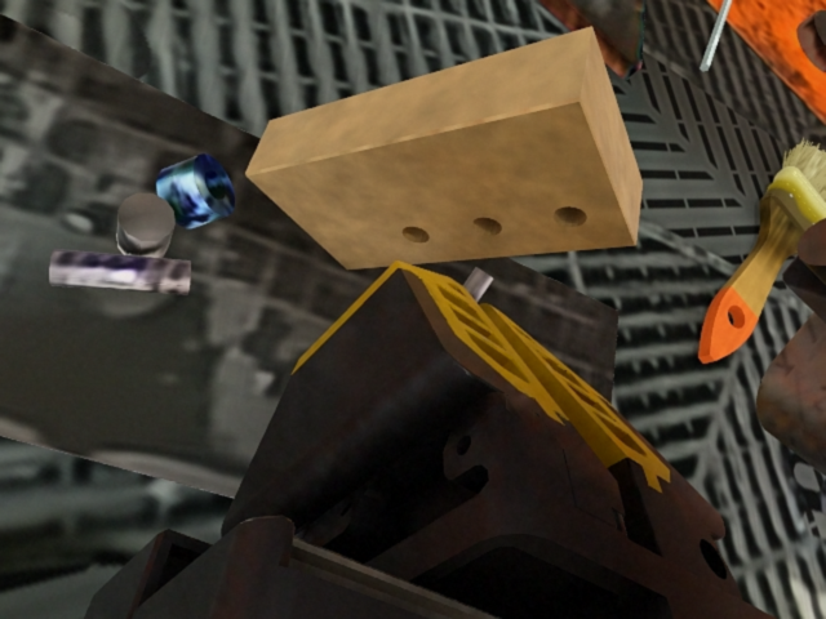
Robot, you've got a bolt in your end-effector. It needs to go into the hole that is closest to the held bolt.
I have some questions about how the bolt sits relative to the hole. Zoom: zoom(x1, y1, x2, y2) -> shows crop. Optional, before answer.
zoom(430, 170, 560, 300)
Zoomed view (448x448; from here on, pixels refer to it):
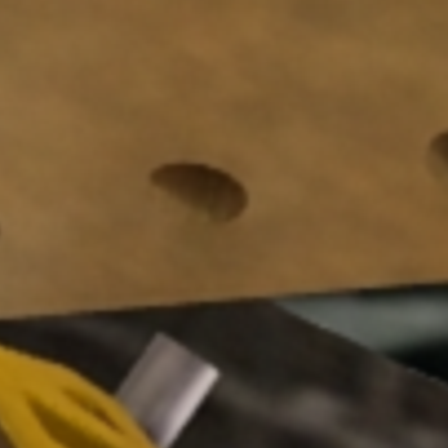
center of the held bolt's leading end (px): (189, 352)
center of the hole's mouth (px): (195, 194)
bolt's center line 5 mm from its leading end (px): (148, 411)
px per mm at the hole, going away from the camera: 7.7
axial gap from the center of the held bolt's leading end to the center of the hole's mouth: 14 mm
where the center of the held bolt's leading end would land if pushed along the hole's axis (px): (226, 190)
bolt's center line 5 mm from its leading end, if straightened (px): (175, 413)
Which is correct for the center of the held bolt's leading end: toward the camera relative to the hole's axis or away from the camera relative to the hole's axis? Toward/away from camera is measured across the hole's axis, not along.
toward
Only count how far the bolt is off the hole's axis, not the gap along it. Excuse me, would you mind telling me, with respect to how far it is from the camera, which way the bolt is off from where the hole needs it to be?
Too near the camera
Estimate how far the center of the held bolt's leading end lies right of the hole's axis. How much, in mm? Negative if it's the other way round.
+2
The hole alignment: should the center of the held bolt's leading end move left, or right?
left
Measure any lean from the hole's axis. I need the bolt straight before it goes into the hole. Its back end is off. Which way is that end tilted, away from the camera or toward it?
Away from the camera.
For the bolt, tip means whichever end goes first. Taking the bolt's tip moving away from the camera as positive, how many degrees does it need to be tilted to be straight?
28°
